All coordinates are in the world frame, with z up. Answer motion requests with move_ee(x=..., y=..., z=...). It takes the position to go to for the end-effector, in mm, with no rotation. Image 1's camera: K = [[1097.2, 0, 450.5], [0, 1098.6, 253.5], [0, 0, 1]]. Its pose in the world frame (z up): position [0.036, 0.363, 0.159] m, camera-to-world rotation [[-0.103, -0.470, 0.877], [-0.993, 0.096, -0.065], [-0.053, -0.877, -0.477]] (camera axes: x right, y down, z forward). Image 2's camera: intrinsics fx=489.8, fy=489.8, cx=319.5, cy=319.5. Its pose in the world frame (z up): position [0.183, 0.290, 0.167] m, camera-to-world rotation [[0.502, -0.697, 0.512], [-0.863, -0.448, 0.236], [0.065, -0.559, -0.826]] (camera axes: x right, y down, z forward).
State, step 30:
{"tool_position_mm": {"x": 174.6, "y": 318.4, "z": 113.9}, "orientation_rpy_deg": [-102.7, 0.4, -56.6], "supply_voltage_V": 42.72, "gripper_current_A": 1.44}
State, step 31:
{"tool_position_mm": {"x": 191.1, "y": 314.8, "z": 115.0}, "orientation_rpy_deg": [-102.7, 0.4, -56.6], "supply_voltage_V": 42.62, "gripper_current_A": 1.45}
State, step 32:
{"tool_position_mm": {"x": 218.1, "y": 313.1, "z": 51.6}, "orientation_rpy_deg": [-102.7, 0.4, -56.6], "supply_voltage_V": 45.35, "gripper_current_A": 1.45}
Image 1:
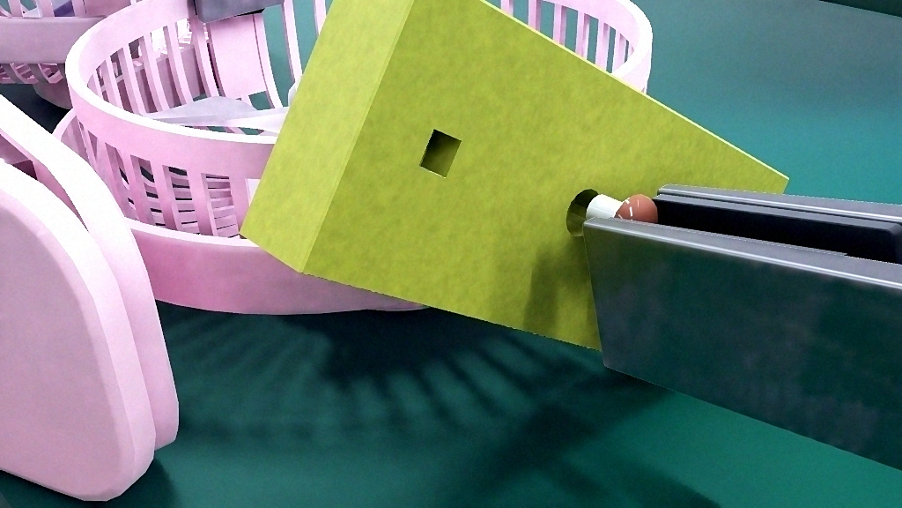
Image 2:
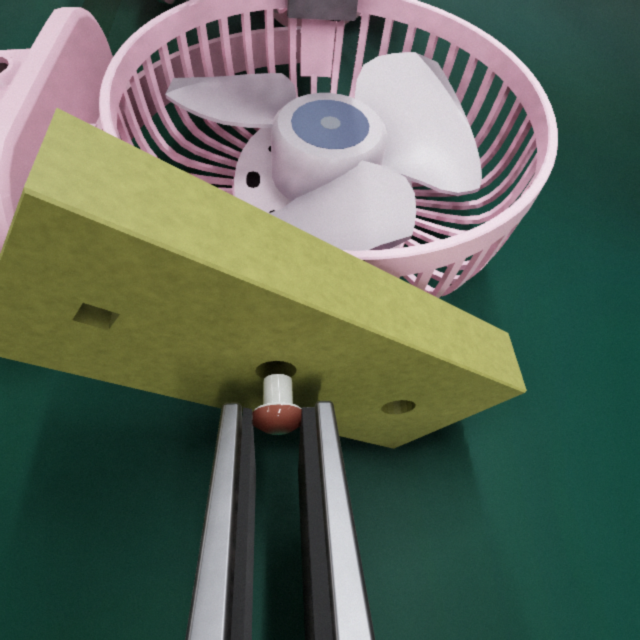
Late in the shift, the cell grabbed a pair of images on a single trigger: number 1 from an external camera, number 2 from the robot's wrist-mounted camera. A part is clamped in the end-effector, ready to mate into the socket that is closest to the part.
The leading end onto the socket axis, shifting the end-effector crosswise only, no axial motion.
move_ee(x=217.9, y=313.5, z=50.1)
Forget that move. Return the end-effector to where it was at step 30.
move_ee(x=174.6, y=318.4, z=113.9)
